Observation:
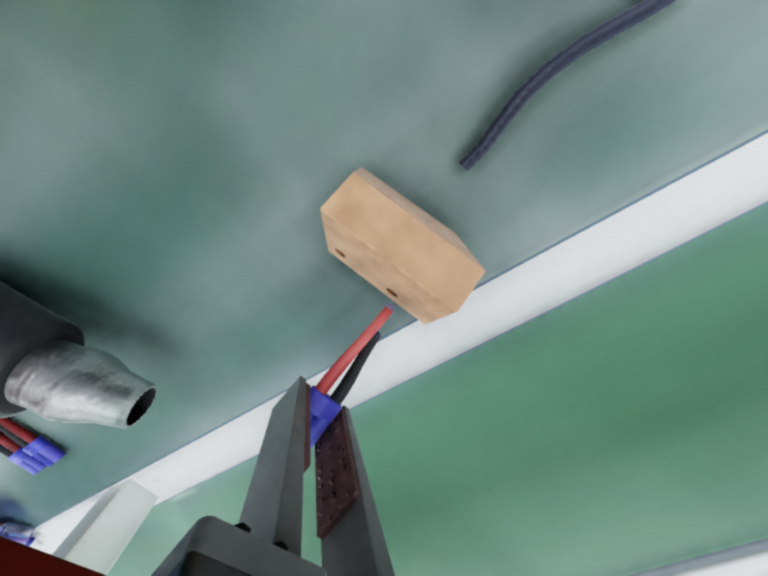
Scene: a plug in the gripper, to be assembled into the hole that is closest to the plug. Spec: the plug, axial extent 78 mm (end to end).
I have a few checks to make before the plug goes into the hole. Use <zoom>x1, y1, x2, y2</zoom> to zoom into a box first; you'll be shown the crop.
<zoom>350, 270, 450, 370</zoom>
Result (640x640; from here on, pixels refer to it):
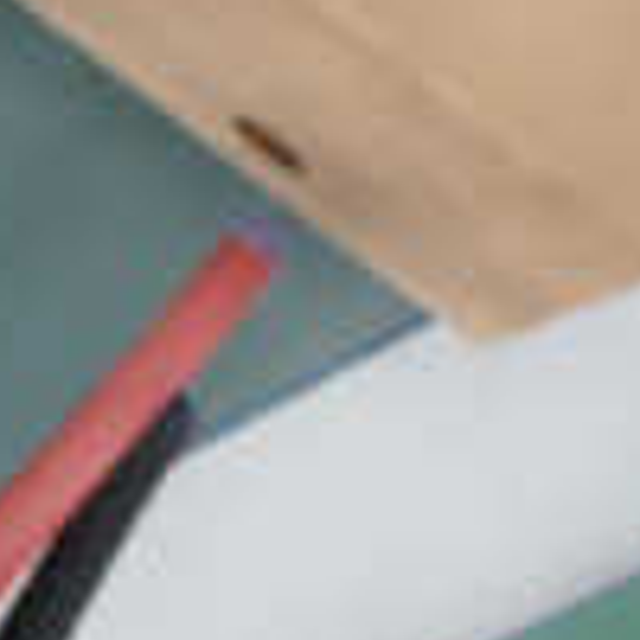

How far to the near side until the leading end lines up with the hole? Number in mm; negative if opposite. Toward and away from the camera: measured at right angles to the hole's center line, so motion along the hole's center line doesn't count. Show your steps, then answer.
Leading end at (272, 222), hole at (270, 146)
Gap along the axis ≈ 4.0 mm
Pushed straight in, it lands at (302, 182)
Its miss has a component of 9.5 px to the far side
Scale that way ≈ 2.99 px/mm
Offset = 9.5 / 2.99 = 3.2 mm
Answer: +3.2

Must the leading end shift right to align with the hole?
No

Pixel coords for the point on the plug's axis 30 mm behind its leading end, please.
(41, 531)

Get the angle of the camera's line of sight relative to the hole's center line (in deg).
76 degrees

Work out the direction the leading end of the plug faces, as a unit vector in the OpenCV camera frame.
[0.59, -0.78, 0.21]

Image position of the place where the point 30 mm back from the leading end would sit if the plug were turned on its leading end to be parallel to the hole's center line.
(39, 529)

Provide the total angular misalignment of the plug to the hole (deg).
1 degree

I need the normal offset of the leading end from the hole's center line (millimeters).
5.0 mm
